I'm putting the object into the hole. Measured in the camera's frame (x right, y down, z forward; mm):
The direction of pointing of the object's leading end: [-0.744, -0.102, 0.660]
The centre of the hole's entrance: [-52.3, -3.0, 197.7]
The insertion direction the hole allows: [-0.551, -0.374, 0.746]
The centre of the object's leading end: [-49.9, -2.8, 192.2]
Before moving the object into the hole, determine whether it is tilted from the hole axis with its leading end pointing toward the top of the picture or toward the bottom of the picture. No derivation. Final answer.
down
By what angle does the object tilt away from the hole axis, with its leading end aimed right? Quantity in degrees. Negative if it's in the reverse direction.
-16
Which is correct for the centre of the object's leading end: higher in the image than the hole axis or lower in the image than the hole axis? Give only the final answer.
higher
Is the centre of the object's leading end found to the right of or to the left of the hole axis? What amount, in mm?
left, 0.7 mm
